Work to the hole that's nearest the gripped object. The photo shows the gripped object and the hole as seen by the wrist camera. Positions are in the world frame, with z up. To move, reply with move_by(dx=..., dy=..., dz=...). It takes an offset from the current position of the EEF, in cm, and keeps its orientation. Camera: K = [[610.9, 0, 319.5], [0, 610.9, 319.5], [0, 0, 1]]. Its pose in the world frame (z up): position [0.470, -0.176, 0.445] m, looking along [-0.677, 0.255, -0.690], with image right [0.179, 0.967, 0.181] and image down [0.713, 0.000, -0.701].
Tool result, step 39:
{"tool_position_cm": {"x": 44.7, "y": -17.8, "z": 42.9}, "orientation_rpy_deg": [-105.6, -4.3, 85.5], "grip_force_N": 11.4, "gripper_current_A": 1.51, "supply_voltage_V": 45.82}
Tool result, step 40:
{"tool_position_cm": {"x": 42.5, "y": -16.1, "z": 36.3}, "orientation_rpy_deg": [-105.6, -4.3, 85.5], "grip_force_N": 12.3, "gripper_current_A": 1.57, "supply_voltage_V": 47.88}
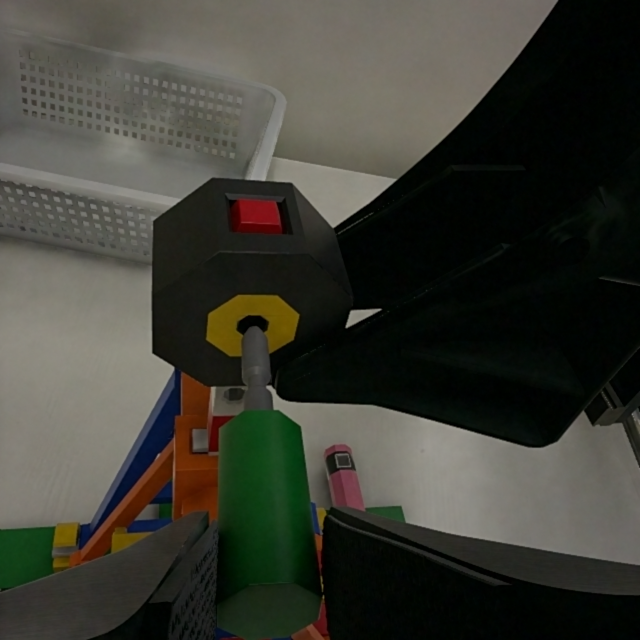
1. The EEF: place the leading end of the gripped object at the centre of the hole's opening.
move_by(dx=-0.7, dy=0.1, dz=-0.6)
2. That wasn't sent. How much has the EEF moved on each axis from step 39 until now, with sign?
{"x": -2.2, "y": 1.7, "z": -6.6}
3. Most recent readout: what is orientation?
[-105.6, -4.3, 85.5]
